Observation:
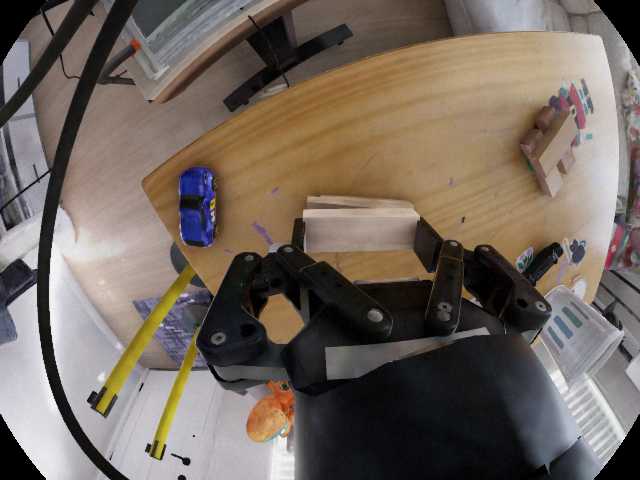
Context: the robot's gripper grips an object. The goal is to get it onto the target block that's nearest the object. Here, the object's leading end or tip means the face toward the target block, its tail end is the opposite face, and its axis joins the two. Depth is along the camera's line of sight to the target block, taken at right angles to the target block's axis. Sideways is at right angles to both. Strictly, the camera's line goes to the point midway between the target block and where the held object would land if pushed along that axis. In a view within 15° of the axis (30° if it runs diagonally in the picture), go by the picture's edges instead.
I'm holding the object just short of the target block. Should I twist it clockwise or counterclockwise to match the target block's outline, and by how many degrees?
Clockwise, 6 degrees.
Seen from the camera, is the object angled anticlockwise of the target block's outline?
Yes
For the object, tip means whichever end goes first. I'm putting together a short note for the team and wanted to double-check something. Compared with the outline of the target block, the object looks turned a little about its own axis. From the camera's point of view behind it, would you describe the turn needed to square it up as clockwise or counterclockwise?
Clockwise
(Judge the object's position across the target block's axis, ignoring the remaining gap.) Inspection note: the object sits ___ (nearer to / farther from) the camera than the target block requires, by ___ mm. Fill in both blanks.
Nearer to, 2.0 mm
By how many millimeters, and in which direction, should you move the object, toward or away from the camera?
2.0 mm away from the camera
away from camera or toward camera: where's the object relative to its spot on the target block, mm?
toward camera, 2.0 mm
